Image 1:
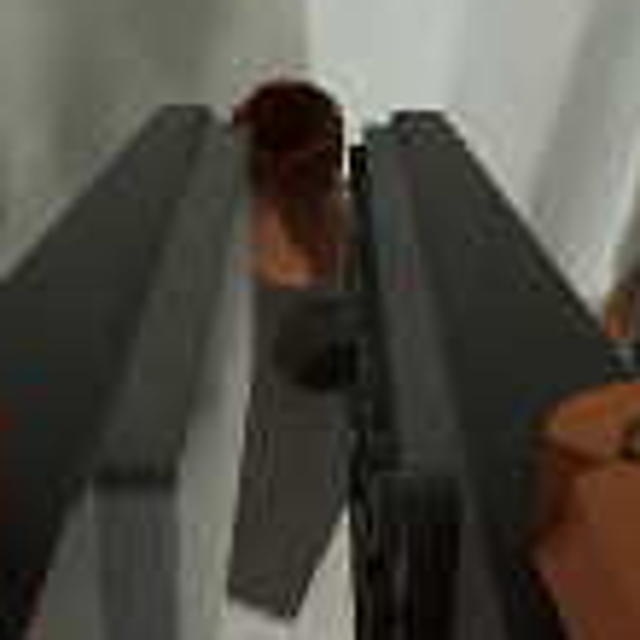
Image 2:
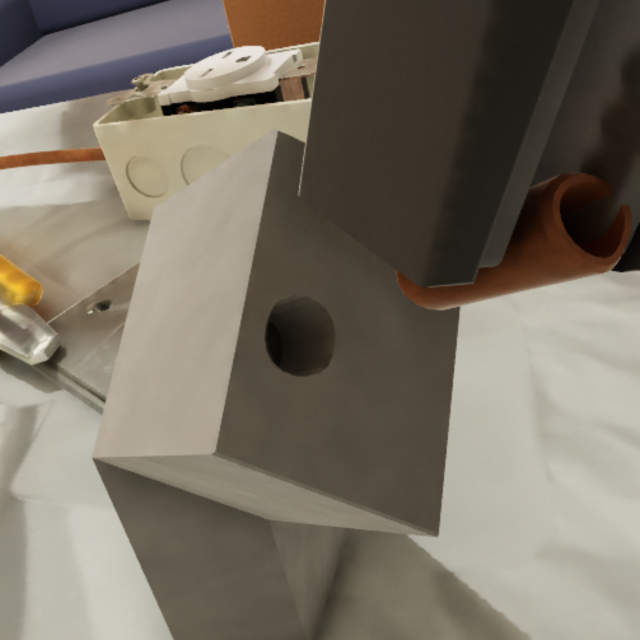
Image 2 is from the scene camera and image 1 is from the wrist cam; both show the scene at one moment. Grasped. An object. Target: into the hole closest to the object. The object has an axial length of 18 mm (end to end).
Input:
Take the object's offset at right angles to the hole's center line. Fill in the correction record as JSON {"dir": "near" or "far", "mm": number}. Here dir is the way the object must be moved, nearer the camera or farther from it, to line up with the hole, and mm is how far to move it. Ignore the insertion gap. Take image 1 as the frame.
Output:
{"dir": "far", "mm": 3.5}

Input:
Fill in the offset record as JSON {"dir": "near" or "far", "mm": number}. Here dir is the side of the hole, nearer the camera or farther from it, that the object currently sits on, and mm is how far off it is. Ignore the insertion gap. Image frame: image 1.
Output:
{"dir": "near", "mm": 3.5}

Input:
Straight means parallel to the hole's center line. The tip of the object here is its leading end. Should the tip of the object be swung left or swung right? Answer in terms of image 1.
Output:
It should be swung right.

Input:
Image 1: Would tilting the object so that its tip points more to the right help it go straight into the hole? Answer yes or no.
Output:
yes

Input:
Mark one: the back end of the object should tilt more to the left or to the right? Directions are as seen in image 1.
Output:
left

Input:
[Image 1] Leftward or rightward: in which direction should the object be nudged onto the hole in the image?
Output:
Leftward
